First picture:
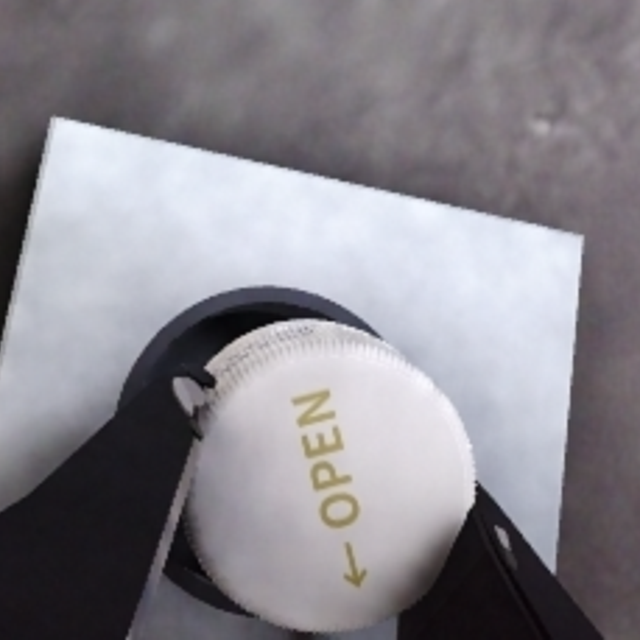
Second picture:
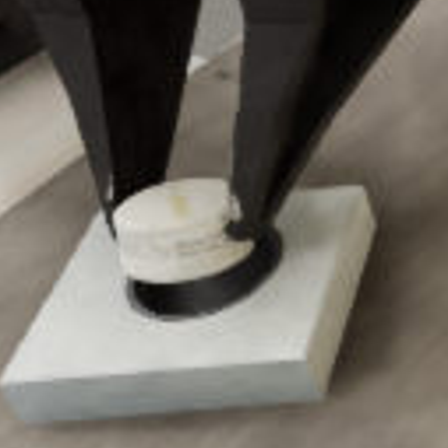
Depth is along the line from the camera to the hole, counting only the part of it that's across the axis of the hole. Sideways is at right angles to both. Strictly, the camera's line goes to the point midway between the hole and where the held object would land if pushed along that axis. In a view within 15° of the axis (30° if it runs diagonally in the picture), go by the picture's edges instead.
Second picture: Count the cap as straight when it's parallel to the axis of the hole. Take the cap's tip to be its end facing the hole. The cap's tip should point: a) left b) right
b
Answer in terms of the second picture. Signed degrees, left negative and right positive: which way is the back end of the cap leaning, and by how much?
+12°
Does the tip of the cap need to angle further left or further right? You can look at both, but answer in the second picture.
Further right
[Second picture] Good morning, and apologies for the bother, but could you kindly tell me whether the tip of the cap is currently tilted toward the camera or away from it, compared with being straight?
Toward
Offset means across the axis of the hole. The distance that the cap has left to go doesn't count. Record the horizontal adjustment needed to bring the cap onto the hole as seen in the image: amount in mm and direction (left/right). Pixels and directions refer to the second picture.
2 mm right
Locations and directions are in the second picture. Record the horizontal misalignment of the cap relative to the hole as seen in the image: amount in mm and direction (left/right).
2 mm left
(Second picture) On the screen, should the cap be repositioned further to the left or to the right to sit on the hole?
It should be repositioned further to the right.
